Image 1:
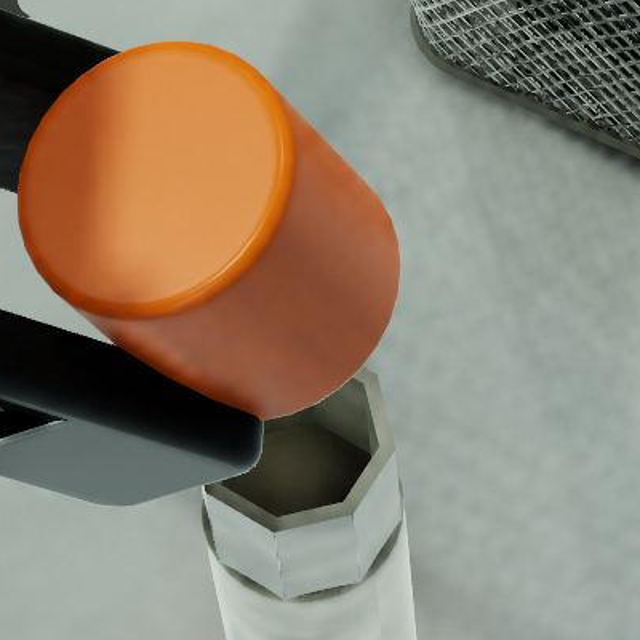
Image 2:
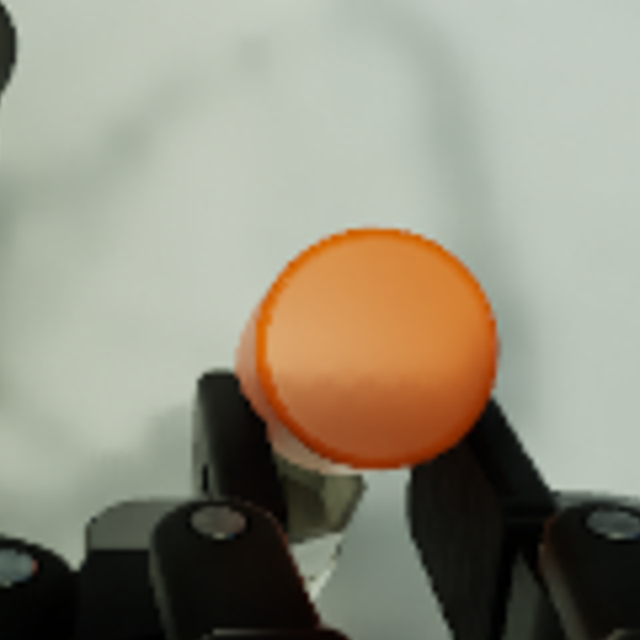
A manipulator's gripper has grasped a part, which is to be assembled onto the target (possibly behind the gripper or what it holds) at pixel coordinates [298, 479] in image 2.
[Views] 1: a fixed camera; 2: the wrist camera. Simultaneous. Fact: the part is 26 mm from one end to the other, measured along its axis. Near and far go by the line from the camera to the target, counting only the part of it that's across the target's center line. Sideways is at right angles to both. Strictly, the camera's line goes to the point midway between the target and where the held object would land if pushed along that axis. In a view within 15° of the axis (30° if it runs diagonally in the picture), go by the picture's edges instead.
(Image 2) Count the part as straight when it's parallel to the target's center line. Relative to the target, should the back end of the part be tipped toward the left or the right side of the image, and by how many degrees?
Toward the left side, 7 degrees
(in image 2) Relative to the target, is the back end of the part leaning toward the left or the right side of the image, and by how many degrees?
Toward the right side, 7 degrees
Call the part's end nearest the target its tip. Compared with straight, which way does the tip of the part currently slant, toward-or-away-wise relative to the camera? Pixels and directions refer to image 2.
Away from the camera
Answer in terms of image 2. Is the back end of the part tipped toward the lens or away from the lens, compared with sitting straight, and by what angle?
Toward the lens, 18°
